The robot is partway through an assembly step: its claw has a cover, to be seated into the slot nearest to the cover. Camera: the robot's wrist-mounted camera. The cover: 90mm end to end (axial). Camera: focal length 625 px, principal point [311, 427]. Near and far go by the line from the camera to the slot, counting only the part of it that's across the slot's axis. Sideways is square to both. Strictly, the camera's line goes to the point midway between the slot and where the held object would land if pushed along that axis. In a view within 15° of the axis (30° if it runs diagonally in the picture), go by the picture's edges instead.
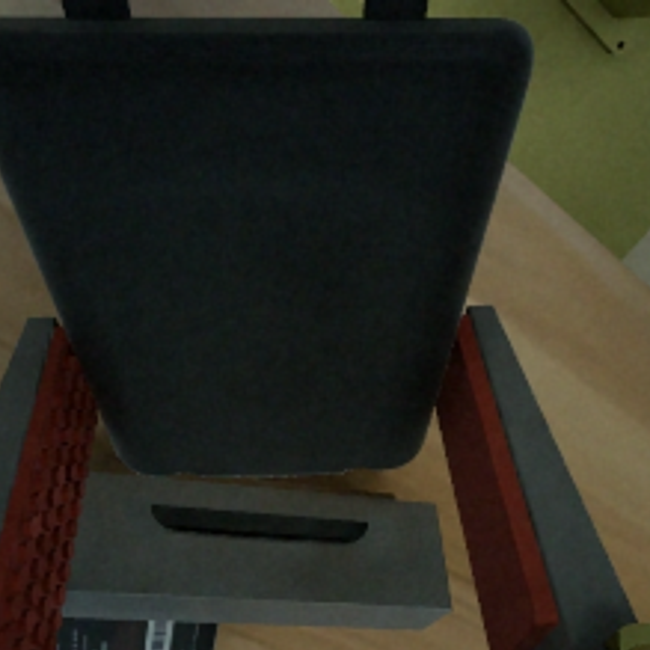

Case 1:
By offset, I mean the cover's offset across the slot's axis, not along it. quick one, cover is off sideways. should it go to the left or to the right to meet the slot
to the right

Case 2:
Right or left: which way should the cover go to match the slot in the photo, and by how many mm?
Right, 4.7 mm

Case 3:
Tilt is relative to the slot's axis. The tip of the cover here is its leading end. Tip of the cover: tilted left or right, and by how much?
Right by 15°

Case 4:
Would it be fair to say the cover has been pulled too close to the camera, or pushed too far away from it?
pulled
